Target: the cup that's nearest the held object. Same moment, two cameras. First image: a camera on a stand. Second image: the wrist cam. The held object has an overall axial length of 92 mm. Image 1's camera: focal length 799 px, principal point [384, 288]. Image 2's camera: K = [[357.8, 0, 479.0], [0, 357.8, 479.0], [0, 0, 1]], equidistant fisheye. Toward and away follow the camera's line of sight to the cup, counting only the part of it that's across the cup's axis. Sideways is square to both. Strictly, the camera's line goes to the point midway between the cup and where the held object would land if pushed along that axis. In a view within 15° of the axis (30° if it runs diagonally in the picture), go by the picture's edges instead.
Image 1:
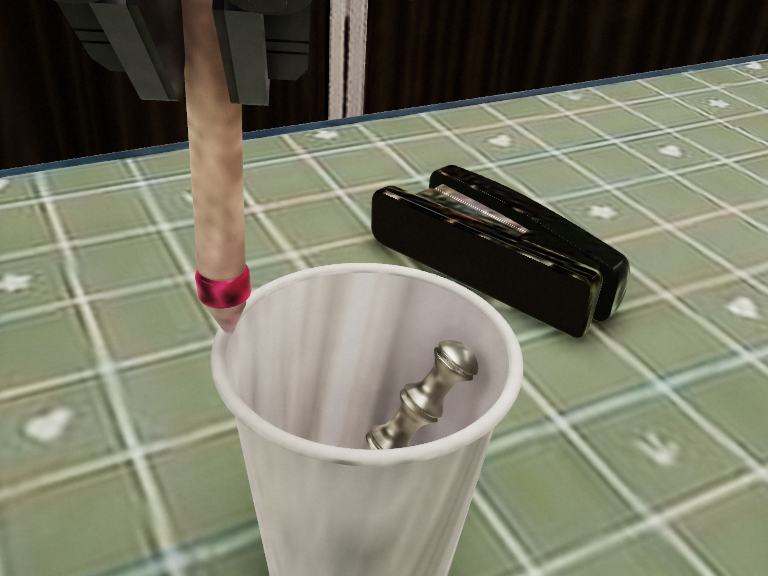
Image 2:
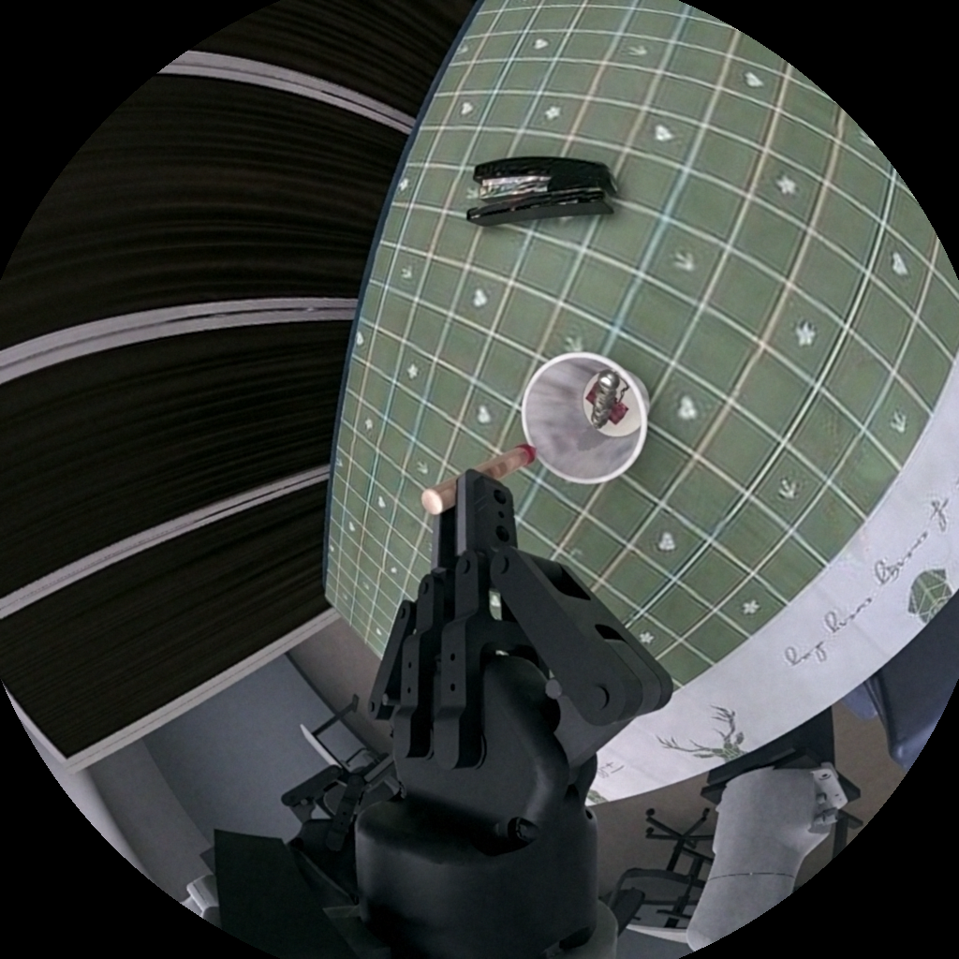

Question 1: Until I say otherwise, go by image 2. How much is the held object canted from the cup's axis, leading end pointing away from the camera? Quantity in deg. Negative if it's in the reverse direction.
1
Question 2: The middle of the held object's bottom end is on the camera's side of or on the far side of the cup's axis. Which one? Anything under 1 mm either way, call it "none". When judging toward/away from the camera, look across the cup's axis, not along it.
Far side
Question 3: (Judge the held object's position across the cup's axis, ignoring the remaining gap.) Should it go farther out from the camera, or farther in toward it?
Farther in toward the camera, 32.8 mm.
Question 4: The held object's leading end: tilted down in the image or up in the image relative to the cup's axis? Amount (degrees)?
0°
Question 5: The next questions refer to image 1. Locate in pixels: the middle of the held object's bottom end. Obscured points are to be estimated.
[229, 335]
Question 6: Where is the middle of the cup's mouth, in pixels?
[368, 343]
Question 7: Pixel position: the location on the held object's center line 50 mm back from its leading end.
[217, 138]
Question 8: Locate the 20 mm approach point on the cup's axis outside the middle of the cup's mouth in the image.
[371, 273]
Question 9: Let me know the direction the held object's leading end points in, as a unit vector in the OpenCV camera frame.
[-0.06, 0.83, 0.56]
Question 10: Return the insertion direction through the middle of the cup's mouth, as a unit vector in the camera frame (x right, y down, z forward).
[-0.05, 0.83, 0.56]
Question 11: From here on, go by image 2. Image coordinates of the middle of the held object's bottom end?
[535, 448]
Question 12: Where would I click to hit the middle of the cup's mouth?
[580, 419]
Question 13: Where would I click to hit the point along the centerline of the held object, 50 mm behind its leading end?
[489, 472]
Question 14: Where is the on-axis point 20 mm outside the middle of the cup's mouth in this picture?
[566, 426]
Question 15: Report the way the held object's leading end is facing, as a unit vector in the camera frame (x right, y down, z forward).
[0.57, -0.29, 0.77]
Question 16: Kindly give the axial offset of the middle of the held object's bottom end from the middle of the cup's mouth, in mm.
0.8 mm
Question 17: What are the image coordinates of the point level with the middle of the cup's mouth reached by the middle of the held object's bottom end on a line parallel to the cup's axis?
[536, 448]
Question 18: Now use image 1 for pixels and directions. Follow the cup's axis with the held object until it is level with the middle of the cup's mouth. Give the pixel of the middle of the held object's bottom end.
[229, 338]
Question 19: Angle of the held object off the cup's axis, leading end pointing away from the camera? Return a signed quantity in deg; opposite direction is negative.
0
